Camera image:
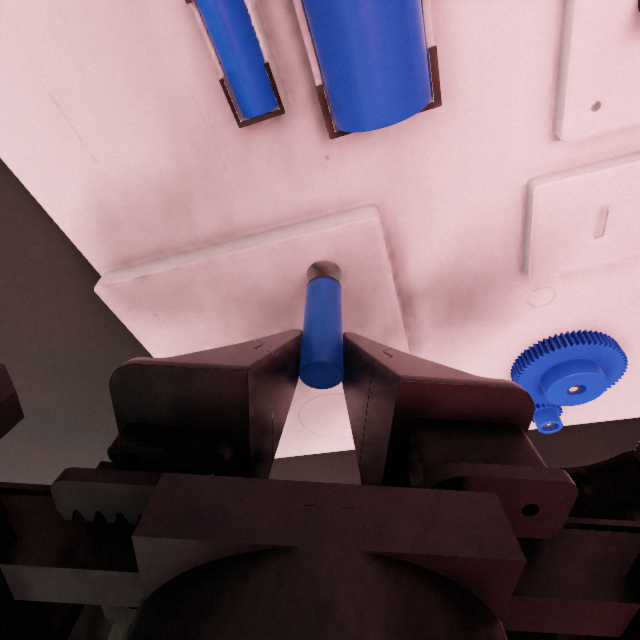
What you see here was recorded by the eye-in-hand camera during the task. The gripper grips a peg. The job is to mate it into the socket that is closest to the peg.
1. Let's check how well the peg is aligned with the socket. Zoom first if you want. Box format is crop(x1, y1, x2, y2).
crop(240, 200, 480, 440)
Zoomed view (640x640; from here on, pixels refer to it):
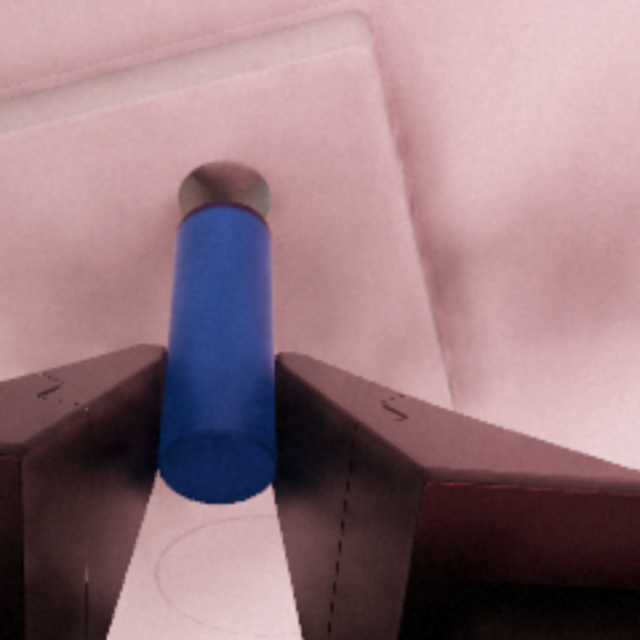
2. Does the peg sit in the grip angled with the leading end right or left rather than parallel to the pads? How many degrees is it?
Left, 1 degree
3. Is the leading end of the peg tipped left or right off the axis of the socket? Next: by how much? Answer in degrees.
Left, 1 degree
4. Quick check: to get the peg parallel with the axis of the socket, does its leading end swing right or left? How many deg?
Right, 1 degree
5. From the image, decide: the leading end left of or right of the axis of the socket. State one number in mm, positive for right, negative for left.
0
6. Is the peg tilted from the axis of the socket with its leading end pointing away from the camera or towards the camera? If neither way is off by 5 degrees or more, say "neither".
neither
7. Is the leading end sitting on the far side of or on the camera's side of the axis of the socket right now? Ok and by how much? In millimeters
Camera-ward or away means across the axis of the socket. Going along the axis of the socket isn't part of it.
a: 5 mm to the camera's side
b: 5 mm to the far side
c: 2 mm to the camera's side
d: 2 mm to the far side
a
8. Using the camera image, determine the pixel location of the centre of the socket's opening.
(224, 200)
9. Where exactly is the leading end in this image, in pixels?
(223, 237)
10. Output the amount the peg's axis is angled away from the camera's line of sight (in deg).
39 degrees
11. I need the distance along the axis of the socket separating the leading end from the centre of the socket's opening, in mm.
16 mm
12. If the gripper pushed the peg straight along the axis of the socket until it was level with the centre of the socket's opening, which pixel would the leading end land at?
(226, 178)
